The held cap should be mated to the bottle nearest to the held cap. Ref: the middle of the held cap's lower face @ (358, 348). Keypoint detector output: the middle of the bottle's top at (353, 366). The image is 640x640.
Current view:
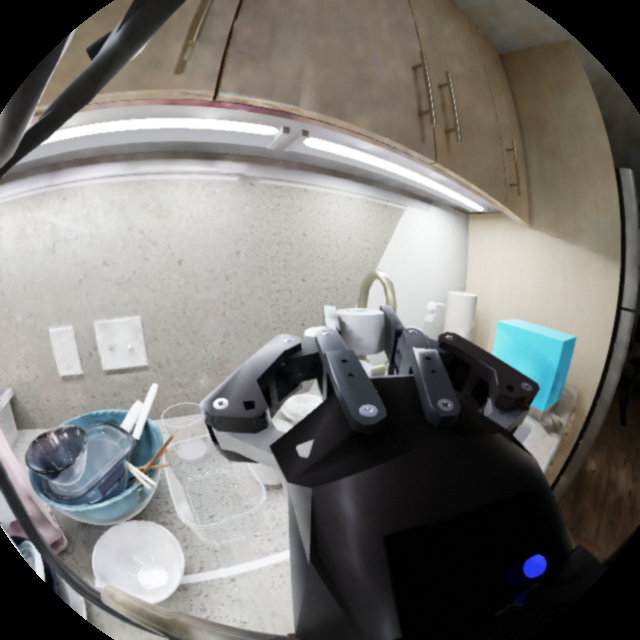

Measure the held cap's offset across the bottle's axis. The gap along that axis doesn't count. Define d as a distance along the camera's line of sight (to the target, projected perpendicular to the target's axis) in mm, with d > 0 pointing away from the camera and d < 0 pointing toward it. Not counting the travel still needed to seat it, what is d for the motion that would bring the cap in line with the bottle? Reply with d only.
11.0
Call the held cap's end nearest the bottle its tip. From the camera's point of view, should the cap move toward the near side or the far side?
Toward the far side.
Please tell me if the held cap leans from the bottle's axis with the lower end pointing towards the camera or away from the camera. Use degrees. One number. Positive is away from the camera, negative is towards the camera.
-3
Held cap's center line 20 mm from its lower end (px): (359, 316)
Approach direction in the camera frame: [-0.02, 0.97, 0.22]
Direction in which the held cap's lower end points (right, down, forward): [0.00, 0.99, 0.17]
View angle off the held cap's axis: 74 degrees
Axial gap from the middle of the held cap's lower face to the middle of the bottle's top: 17.2 mm
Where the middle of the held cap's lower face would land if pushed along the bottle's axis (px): (357, 373)
